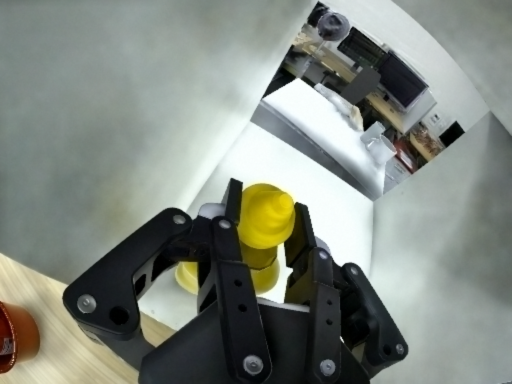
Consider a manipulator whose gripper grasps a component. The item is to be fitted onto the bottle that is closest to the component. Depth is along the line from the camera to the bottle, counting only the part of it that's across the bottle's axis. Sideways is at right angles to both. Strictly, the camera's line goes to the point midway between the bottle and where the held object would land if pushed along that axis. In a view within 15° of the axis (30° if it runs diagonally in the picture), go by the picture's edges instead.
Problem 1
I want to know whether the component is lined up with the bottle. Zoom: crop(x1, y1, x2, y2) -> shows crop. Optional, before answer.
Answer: crop(170, 160, 330, 320)
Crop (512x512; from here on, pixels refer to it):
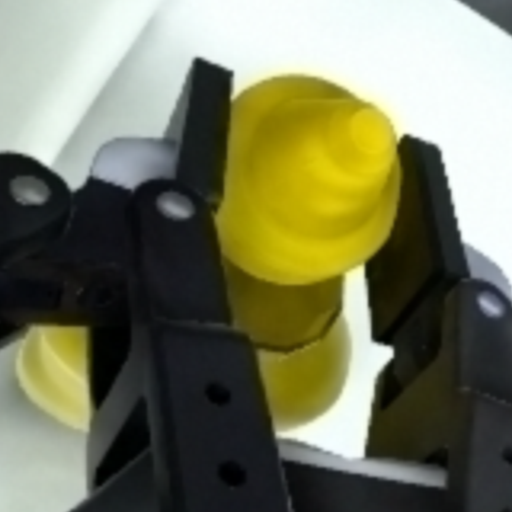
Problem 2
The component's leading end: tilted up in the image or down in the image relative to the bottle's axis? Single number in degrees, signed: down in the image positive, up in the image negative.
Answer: -5
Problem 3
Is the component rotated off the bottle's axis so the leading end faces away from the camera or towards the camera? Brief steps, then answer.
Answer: If it were straight, the component would be seen about 34° from end-on
It's seen about 26° from end-on
Its rear end leans 34 - 26 = 8° towards the camera, so its leading end points away from the camera
So: Away
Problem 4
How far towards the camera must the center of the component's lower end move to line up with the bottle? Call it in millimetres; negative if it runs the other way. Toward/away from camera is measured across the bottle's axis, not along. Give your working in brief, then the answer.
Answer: Leading end at [288, 186], bottle at [273, 274]
Gap along the axis ≈ 11.8 mm
Pushed straight on, it lands at [266, 209]
Its miss has a component of 37.7 px away from the camera
Scale that way ≈ 4.25 px/mm
Offset = 37.7 / 4.25 = 8.9 mm
So: +8.9
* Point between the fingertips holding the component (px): [301, 135]
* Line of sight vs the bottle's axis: 29°
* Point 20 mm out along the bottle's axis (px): [317, 241]
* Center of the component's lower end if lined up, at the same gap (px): [298, 256]
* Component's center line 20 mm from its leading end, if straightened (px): [335, 139]
